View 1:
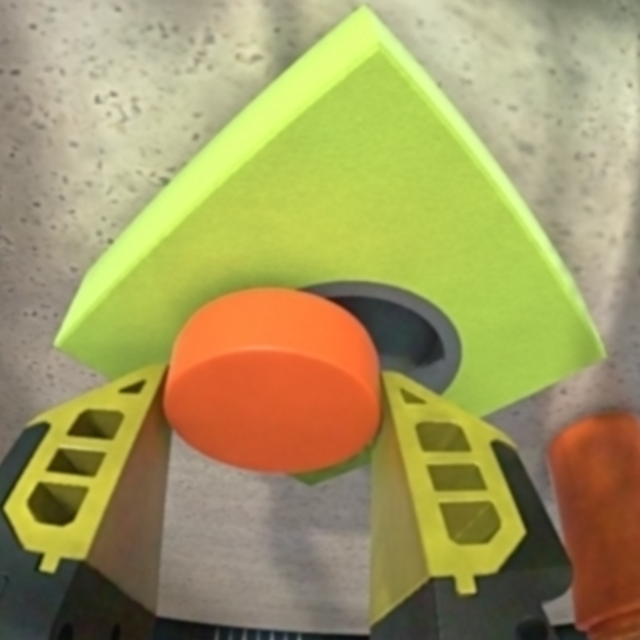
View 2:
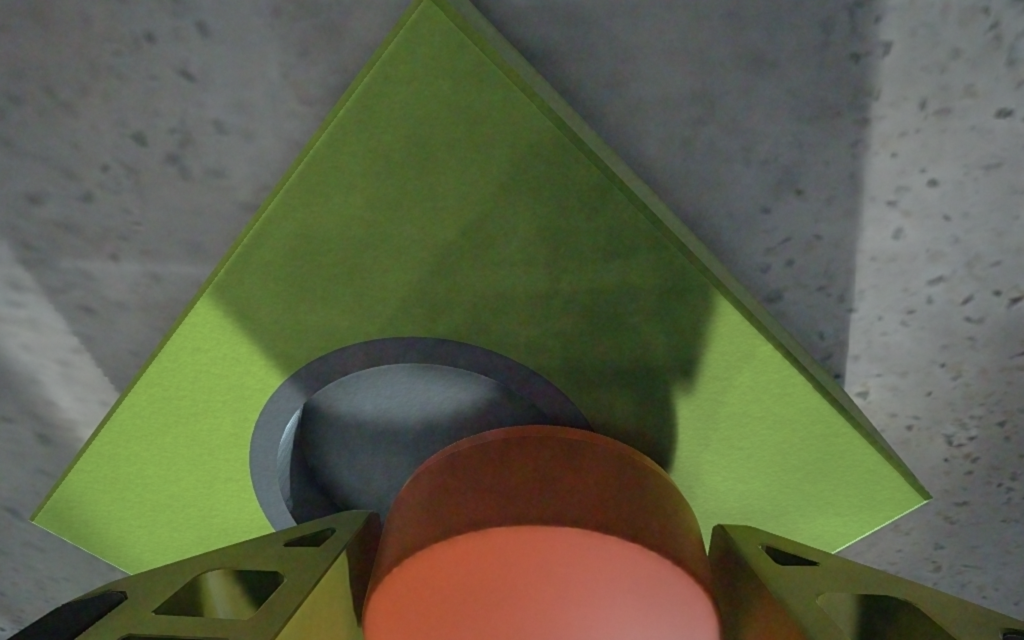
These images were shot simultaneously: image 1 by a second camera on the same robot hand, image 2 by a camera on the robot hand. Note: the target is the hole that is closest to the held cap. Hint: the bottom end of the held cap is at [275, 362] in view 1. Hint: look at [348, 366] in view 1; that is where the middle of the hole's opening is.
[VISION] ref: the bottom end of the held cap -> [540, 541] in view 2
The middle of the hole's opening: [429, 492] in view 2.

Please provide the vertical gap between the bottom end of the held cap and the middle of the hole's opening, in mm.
4.8
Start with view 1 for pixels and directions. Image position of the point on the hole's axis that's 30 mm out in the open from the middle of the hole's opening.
[349, 466]
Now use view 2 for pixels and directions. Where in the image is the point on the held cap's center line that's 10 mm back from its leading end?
[540, 595]
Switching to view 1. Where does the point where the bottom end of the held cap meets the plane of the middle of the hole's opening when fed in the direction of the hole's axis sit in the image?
[277, 348]
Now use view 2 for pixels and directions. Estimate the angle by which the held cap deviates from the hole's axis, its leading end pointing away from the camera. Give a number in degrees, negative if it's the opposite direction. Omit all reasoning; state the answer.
-1
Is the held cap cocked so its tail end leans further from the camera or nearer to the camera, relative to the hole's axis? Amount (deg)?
1 degree further
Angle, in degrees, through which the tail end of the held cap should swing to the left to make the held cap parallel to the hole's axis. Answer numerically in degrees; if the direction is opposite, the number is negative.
0
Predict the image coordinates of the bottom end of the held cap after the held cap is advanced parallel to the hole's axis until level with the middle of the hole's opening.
[540, 519]
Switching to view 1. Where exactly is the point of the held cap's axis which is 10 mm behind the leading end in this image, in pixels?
[273, 394]
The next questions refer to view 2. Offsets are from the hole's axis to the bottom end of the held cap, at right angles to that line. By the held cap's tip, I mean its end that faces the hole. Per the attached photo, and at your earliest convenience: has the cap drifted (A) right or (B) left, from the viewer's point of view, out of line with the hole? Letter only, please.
A
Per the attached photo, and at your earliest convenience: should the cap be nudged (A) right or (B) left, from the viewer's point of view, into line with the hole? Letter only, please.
B
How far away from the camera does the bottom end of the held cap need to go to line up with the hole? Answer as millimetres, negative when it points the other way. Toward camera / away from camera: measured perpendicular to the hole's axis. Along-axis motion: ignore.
-3.6
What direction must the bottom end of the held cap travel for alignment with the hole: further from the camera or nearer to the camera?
nearer
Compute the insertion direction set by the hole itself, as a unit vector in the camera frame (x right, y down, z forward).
[0.04, -0.46, 0.88]
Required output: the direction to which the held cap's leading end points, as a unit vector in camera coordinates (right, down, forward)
[0.05, -0.49, 0.87]
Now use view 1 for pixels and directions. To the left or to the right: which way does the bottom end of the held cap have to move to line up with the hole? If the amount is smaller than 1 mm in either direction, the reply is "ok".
right
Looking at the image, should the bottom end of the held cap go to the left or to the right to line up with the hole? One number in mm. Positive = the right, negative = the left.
+18.8
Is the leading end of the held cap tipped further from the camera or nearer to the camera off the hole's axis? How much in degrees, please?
1 degree further
